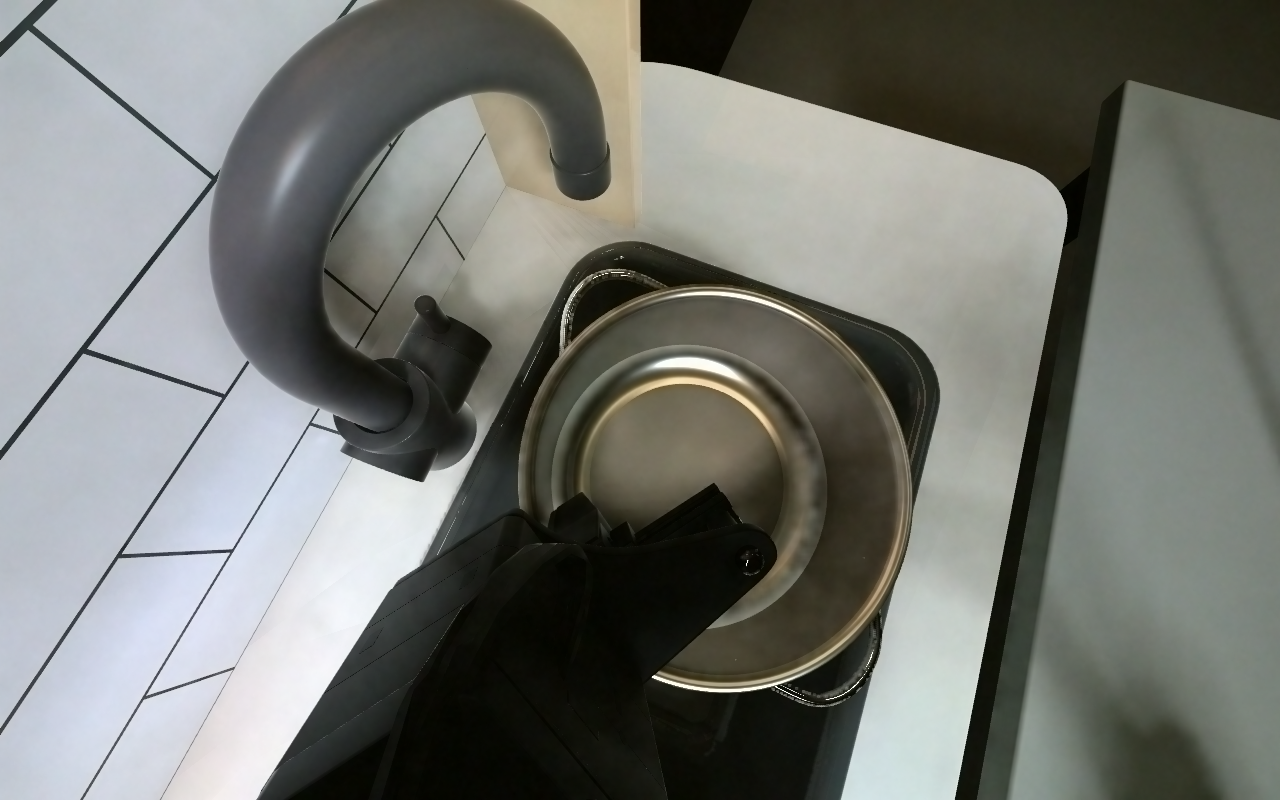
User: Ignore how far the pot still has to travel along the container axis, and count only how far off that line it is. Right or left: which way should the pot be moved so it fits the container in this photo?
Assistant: left
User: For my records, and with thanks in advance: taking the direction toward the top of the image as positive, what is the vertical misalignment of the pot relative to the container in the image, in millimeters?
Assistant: +17 mm
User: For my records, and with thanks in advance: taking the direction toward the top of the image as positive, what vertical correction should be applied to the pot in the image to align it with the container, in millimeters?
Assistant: -17 mm
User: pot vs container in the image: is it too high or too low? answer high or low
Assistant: high
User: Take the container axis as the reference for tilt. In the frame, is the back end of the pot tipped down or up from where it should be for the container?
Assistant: down
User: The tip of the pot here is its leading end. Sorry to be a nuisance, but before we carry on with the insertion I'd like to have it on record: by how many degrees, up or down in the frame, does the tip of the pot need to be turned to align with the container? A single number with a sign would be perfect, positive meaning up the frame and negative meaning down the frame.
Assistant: -2°
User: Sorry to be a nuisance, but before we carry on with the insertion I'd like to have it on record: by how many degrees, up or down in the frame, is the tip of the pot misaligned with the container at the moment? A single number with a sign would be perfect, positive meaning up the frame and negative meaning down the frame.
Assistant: +2°
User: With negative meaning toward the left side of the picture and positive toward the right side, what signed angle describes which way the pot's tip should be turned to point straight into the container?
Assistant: +7°
